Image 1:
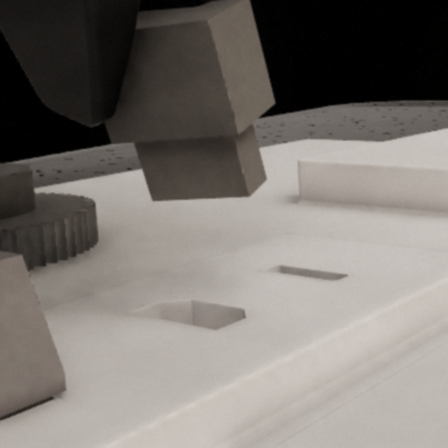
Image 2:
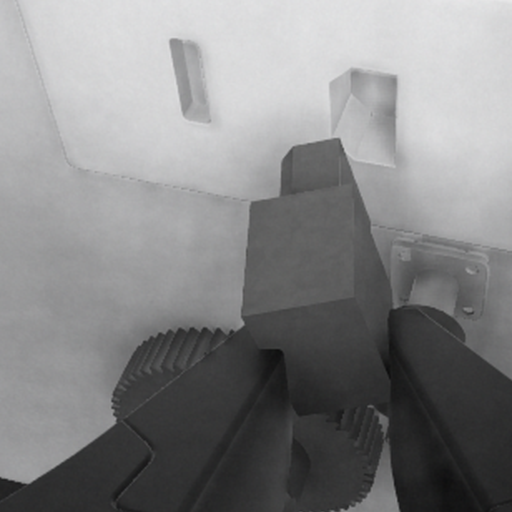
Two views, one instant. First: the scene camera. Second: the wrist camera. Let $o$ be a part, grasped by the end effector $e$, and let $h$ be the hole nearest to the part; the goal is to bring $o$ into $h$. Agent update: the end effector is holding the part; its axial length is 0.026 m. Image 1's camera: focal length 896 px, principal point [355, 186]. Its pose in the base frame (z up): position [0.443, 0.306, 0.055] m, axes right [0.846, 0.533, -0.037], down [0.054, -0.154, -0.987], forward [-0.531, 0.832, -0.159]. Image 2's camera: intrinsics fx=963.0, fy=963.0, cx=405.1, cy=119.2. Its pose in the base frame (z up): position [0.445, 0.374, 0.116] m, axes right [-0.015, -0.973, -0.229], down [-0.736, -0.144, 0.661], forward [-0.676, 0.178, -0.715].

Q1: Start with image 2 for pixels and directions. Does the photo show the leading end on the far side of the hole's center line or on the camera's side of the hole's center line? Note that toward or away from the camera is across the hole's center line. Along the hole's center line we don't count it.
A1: camera's side

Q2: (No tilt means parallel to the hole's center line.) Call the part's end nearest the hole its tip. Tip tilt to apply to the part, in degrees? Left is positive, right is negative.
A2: -15.8°

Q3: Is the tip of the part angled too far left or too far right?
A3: Too far left
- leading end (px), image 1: [212, 187]
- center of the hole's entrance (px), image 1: [192, 311]
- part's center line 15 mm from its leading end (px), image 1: [185, 92]
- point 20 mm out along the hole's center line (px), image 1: [183, 185]
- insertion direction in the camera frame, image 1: [0.04, 0.99, 0.16]
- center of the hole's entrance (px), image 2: [365, 119]
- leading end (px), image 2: [325, 187]
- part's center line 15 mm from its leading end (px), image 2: [325, 280]
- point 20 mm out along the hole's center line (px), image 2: [326, 217]
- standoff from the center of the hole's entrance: 20.1 mm
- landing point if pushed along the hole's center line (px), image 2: [365, 87]
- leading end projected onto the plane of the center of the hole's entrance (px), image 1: [220, 317]

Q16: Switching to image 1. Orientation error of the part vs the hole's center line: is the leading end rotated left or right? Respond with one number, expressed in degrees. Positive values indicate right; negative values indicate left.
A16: 11.7

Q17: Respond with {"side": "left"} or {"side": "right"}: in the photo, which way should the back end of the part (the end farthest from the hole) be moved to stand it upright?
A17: {"side": "right"}

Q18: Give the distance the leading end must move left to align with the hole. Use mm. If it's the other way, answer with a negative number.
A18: 4.3
